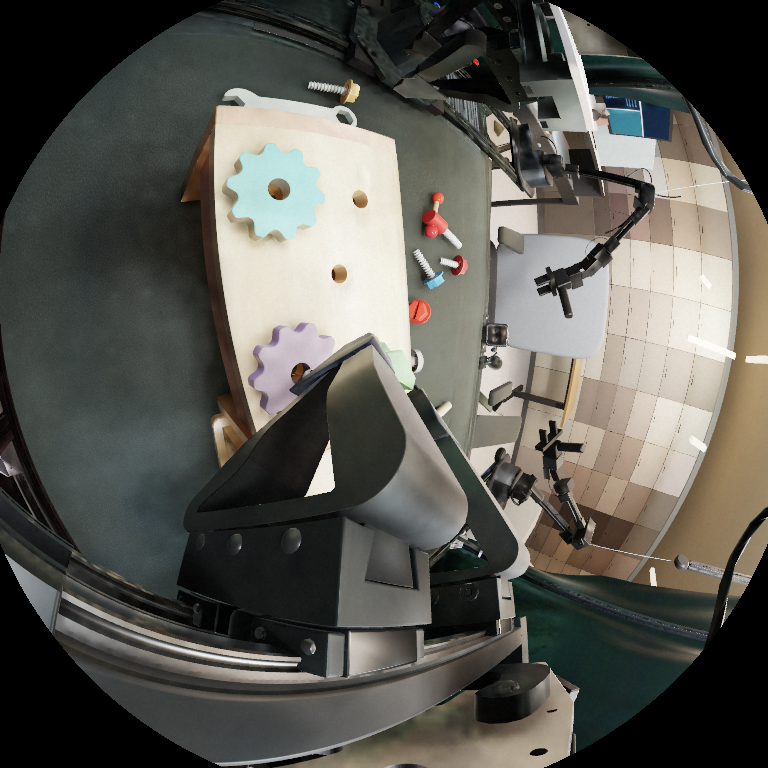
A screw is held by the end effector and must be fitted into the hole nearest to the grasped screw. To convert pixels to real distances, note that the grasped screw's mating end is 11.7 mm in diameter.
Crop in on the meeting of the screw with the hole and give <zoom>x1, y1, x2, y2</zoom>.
<zoom>270, 320, 370, 420</zoom>
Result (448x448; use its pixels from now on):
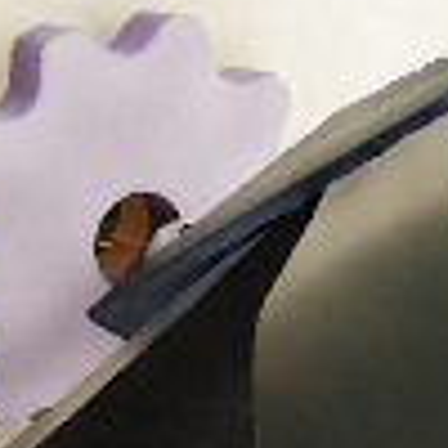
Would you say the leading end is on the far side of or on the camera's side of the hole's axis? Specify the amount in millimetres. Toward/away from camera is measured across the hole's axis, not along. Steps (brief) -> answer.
Leading end at x=177, y=266, hole at x=140, y=243
Gap along the axis ≈ 1.8 mm
Pushed straight in, it lands at x=169, y=262
Its miss has a component of 34.4 px away from the camera
Scale that way ≈ 7.18 px/mm
Offset = 34.4 / 7.18 = 4.8 mm
Final answer: Far side, 4.8 mm
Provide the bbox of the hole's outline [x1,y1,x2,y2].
[95, 192, 184, 294]
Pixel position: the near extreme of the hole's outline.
x=99, y=225
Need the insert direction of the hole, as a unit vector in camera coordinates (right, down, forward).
[-0.70, -0.22, 0.67]
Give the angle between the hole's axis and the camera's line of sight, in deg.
31 degrees
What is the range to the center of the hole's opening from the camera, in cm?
15.0 cm
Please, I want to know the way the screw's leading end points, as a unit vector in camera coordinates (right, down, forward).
[-0.72, -0.03, 0.69]
